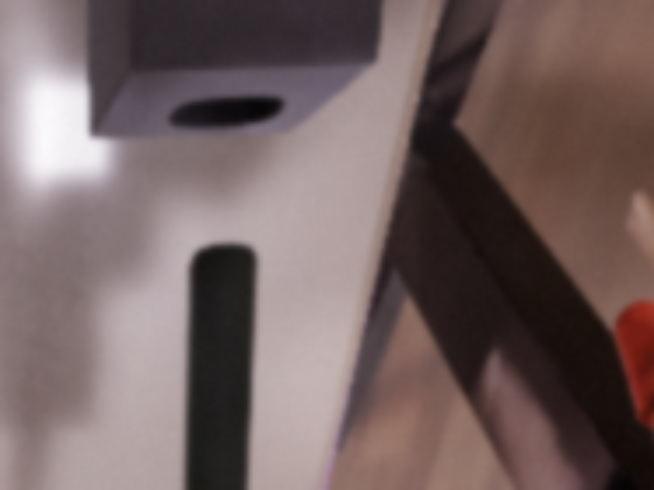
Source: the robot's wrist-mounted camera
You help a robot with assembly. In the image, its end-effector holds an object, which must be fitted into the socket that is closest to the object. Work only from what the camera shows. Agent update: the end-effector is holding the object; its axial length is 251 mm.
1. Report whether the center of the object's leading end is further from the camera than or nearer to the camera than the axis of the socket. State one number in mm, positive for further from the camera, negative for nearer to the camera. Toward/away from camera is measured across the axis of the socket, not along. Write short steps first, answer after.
Leading end at (222, 249), socket at (225, 112)
Gap along the axis ≈ 14.6 mm
Pushed straight in, it lands at (229, 93)
Its miss has a component of 19.4 px nearer to the camera
Scale that way ≈ 2.32 px/mm
Offset = 19.4 / 2.32 = 8.4 mm
Answer: -8.4

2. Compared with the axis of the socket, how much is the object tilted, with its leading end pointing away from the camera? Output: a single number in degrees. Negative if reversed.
7

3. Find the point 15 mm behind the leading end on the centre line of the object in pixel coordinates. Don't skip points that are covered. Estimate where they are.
(218, 392)

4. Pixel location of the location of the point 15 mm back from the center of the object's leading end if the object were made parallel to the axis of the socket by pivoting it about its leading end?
(217, 394)
